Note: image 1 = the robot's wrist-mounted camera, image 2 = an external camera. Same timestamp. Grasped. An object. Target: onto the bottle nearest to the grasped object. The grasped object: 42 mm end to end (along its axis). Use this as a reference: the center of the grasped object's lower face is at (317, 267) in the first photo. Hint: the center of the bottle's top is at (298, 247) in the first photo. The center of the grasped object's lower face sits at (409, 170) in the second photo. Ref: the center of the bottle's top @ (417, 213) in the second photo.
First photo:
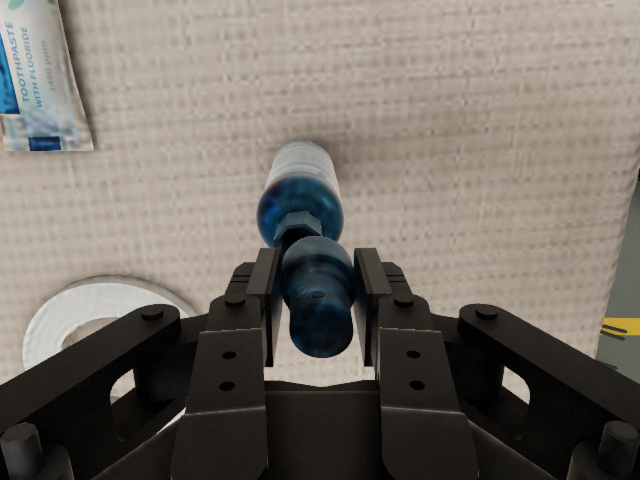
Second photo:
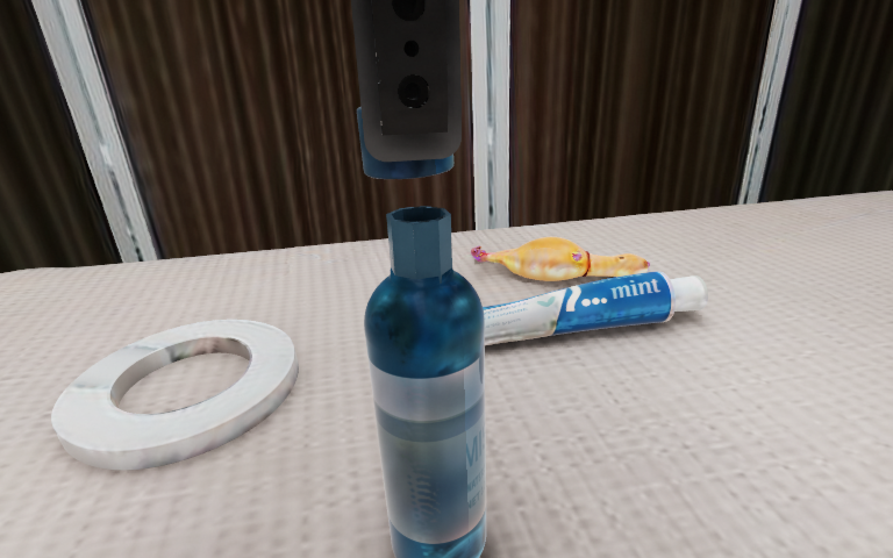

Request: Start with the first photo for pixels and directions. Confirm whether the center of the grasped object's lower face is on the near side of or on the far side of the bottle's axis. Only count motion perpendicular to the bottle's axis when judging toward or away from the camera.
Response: Far side
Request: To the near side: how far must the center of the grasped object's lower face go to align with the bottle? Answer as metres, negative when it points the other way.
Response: 0.0019
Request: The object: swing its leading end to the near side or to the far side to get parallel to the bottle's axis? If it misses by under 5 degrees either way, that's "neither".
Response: neither
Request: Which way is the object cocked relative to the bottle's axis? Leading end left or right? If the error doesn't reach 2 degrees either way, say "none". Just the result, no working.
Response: none
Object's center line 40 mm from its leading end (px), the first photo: (317, 327)
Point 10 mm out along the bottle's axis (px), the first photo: (297, 257)
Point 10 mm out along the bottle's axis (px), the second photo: (415, 179)
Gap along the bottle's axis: 0.0141 m
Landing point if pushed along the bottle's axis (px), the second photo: (412, 221)
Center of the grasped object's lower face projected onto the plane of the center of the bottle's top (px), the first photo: (317, 252)
